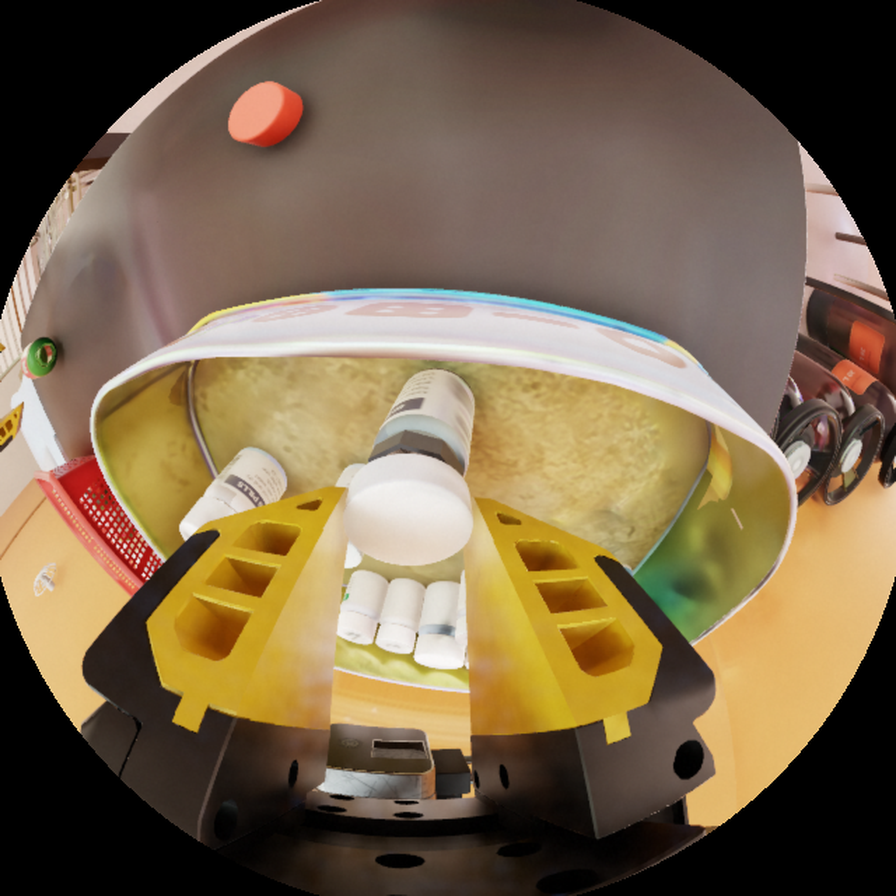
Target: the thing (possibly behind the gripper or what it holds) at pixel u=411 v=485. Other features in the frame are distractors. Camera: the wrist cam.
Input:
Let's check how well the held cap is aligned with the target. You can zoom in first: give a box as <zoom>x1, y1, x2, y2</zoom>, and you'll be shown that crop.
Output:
<zoom>290, 410, 480, 600</zoom>
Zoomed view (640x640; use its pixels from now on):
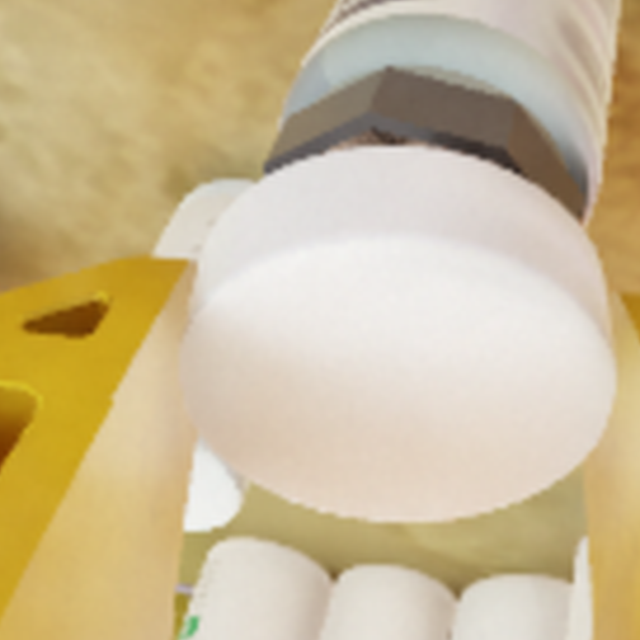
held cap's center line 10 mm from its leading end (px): (396, 400)
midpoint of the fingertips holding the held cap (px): (399, 324)
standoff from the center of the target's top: 4 mm
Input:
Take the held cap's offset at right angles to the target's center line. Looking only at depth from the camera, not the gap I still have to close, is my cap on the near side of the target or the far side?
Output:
It's on the far side.
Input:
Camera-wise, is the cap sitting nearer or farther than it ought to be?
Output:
farther
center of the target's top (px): (409, 252)
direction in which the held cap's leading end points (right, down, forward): [-0.06, -0.59, 0.80]
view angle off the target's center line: 44 deg
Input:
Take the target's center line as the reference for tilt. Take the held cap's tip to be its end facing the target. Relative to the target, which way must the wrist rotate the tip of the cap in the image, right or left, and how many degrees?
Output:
Right, 10 degrees
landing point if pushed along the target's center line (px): (410, 272)
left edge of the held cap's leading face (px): (198, 266)
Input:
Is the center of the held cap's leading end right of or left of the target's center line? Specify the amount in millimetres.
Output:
right, 1 mm
